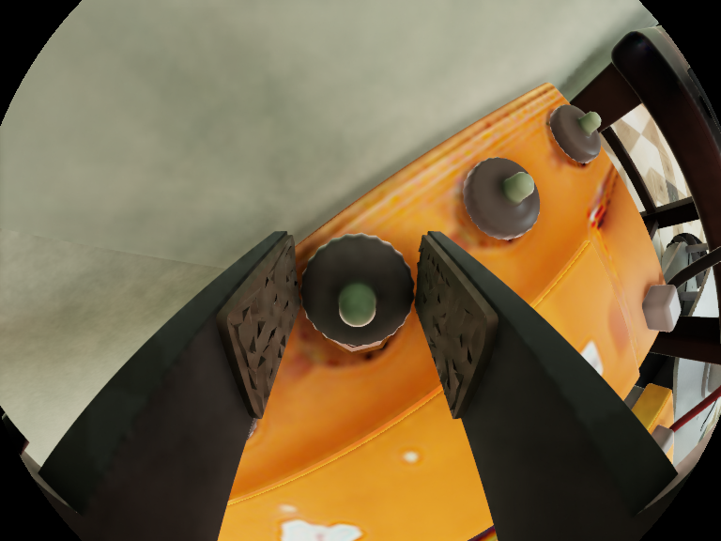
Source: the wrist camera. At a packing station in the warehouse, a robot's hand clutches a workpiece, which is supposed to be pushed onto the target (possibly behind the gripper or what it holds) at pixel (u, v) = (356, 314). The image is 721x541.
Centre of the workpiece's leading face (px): (357, 287)
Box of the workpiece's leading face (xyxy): [303, 232, 410, 336]
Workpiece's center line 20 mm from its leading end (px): (357, 307)
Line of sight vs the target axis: 6°
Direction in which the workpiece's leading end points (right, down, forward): [-0.01, -0.20, 0.98]
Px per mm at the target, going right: 2.8
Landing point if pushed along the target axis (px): (357, 287)
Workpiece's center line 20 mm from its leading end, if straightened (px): (355, 286)
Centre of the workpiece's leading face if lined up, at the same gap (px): (356, 316)
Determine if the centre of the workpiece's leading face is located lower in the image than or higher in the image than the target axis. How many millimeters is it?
Higher, 10 mm
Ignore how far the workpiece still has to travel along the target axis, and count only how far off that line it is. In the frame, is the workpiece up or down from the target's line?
It's up from the line in the frame.
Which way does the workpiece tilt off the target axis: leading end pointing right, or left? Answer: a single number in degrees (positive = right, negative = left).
-1
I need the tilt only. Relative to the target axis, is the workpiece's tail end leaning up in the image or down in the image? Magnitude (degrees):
Down, 16°
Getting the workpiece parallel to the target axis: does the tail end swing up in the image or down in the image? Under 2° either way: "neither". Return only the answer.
Up
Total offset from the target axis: 10 mm
